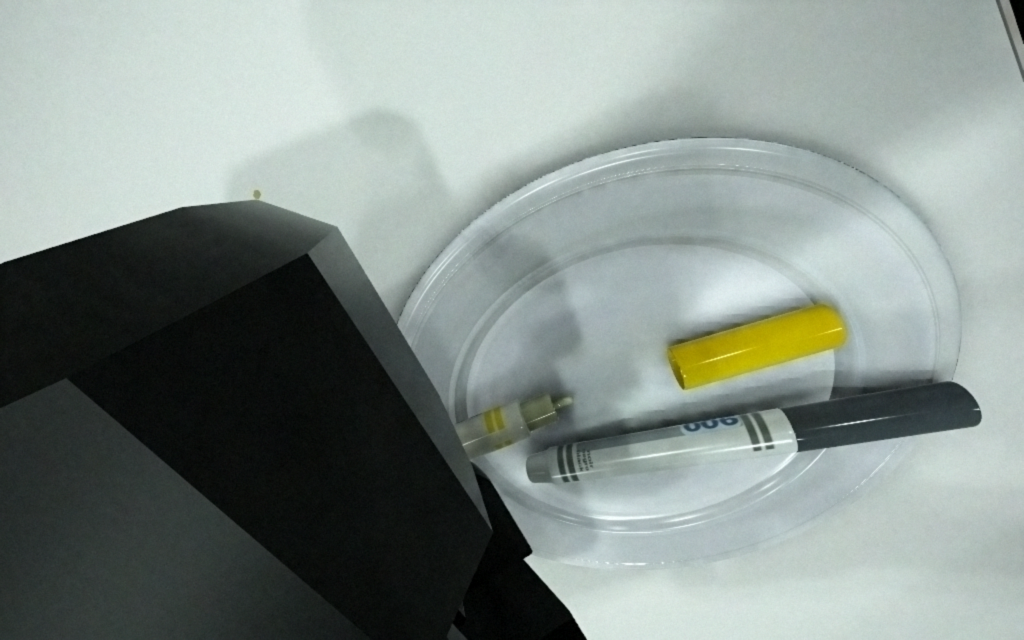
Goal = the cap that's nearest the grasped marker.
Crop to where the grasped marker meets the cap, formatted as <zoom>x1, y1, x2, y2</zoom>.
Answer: <zoom>420, 200, 700, 480</zoom>
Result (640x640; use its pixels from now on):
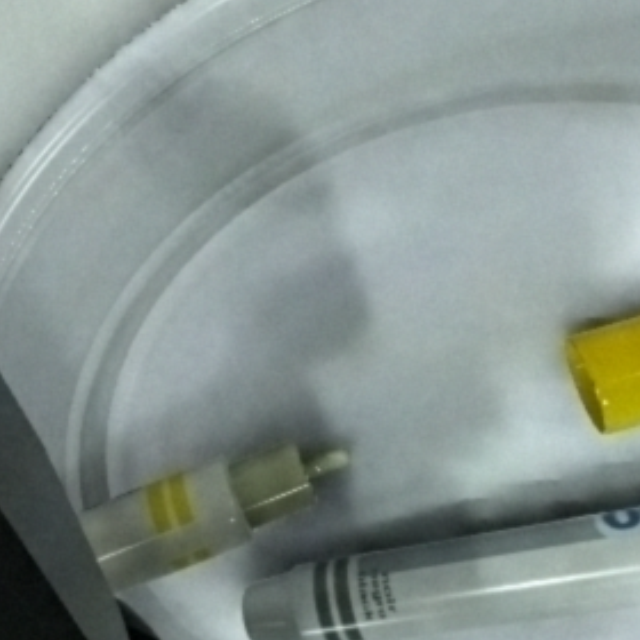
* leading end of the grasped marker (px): [350, 452]
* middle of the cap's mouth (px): [584, 385]
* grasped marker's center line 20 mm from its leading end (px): [234, 498]
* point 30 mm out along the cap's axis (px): [379, 444]
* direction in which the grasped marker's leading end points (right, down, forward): [0.92, -0.38, -0.05]
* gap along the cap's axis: 35.4 mm
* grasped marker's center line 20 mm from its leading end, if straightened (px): [233, 486]
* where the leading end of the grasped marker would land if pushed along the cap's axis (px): [576, 388]
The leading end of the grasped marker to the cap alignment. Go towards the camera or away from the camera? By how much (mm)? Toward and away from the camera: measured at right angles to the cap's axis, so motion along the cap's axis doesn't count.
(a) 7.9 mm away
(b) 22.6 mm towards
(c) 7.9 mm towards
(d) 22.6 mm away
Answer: c
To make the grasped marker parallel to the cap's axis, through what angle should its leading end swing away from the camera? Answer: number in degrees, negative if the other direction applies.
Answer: -7
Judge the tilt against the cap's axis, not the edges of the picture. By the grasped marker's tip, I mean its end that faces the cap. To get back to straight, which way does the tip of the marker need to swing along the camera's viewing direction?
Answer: Toward the camera
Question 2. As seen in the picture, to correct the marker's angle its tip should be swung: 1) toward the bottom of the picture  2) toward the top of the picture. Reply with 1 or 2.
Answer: 1
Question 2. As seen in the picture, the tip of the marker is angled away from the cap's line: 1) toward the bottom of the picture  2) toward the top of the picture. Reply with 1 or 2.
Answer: 2
